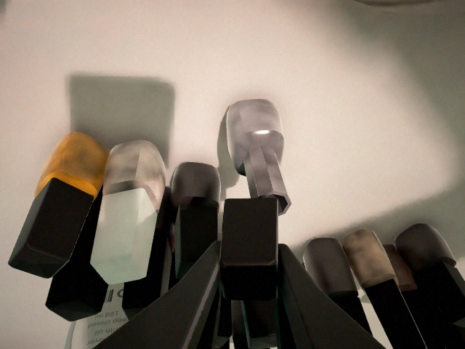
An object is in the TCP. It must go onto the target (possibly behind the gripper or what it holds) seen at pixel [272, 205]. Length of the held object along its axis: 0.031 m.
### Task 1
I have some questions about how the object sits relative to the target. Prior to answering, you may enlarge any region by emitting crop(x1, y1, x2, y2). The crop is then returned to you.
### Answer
crop(140, 120, 340, 320)
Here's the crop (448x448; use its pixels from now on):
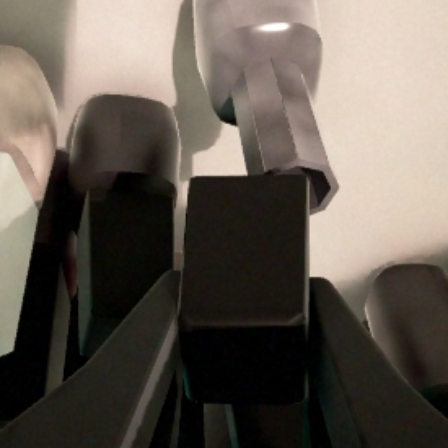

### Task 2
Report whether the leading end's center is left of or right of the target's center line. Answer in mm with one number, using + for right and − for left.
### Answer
-8.6

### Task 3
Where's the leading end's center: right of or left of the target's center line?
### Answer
Left

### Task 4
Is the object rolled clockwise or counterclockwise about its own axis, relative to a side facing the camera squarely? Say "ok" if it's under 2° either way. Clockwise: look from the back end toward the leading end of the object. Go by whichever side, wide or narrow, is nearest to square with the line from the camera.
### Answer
Counterclockwise

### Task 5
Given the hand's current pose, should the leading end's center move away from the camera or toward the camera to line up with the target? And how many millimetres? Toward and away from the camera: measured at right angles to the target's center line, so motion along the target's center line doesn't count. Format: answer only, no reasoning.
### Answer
1.2 mm toward

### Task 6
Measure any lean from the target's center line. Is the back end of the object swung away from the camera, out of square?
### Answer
No

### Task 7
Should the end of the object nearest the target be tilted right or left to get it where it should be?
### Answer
left

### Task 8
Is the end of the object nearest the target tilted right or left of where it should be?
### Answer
right

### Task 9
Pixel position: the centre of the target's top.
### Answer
(295, 191)

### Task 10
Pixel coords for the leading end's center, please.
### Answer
(250, 224)

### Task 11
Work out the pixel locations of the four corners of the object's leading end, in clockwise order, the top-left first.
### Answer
(187, 175), (309, 174), (309, 270), (196, 270)

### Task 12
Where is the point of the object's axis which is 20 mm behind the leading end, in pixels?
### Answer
(246, 307)

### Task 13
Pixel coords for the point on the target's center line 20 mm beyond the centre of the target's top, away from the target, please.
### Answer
(320, 287)

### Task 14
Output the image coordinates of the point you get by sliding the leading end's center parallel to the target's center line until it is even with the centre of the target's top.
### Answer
(247, 206)
